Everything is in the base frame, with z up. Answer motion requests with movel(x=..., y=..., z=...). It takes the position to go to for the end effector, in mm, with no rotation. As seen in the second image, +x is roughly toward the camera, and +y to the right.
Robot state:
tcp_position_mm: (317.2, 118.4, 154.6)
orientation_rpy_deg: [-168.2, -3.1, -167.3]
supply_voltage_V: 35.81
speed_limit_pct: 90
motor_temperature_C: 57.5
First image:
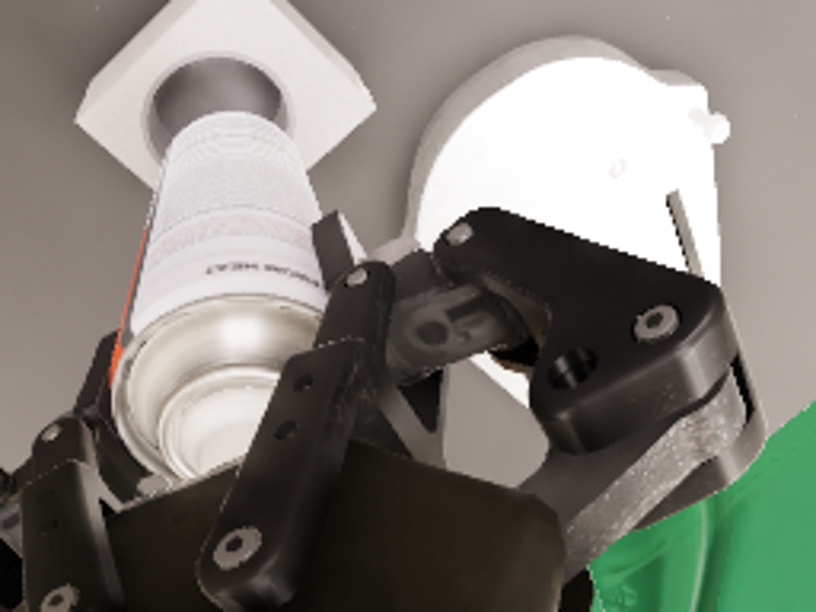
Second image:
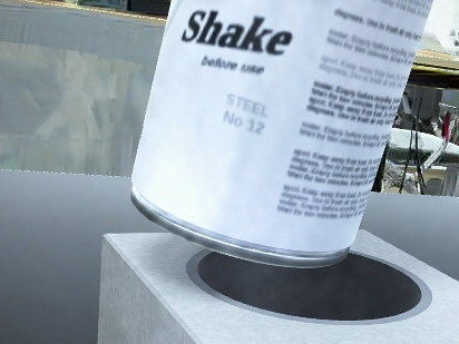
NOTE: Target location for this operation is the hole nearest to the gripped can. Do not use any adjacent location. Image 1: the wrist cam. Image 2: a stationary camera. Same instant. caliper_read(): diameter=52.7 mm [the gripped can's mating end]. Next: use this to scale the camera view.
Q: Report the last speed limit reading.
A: 90%
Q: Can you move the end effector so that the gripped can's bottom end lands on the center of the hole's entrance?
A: movel(x=318.3, y=136.0, z=143.1)
